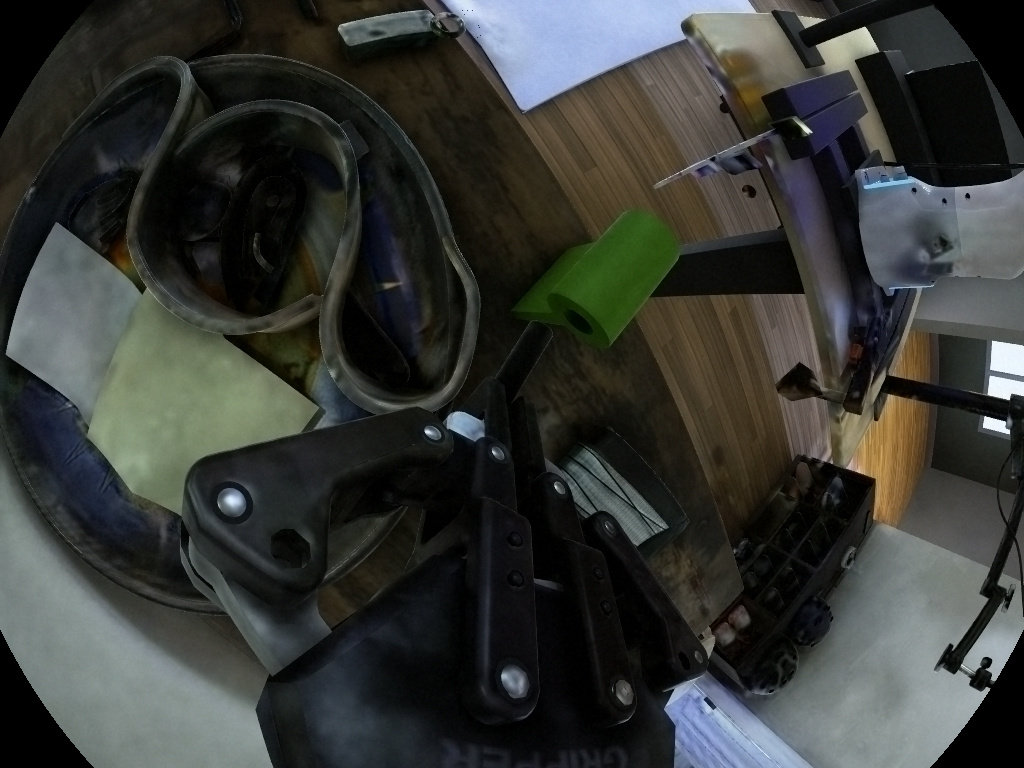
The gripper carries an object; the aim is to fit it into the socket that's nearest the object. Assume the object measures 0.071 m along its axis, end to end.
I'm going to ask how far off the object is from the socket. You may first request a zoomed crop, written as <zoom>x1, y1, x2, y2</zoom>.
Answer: <zoom>440, 250, 630, 440</zoom>
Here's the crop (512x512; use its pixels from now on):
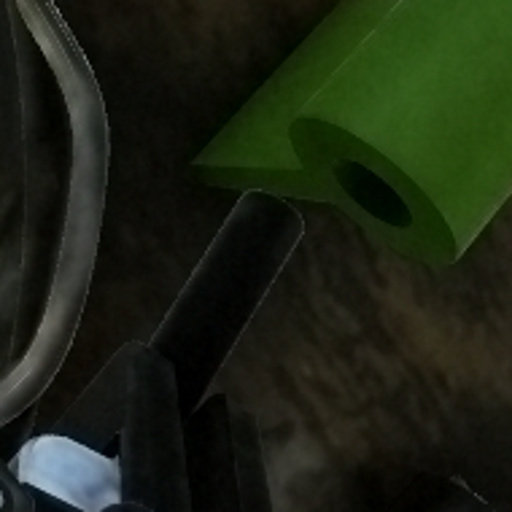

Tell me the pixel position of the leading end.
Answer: (278,204)

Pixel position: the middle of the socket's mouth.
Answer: (371,193)

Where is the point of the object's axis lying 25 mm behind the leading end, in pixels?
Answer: (183,355)

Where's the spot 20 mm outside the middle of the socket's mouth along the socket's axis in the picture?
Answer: (283,296)

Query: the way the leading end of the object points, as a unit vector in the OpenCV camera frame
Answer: [0.53, -0.85, 0.07]

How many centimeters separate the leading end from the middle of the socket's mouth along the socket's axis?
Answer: 1.1 cm

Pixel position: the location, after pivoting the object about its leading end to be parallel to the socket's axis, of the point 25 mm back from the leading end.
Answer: (160,338)

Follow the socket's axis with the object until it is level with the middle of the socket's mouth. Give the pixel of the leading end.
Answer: (328,147)

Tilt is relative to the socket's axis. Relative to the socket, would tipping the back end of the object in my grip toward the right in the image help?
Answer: No

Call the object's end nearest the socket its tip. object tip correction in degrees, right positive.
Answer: 9.0

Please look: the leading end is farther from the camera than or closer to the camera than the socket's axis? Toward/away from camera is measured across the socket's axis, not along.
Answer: closer

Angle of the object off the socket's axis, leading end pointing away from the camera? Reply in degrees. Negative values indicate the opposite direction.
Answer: -1.6

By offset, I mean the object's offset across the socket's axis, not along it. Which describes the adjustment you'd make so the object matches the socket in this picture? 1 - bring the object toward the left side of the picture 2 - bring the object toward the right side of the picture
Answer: 2
